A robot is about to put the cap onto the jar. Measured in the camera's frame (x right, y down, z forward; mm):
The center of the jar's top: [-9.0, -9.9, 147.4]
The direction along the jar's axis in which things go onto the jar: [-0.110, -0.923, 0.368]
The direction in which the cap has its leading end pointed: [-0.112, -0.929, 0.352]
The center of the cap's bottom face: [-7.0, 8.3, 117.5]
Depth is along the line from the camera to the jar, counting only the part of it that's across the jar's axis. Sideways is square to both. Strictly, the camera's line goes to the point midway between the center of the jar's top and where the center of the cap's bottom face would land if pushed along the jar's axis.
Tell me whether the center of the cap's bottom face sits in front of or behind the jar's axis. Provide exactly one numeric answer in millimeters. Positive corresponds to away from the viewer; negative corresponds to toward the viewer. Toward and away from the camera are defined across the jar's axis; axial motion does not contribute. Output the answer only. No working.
-21.1
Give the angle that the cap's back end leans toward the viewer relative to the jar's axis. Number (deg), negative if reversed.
-1
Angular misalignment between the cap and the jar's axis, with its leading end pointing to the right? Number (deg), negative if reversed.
0
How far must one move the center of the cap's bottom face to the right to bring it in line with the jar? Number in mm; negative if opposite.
1.5
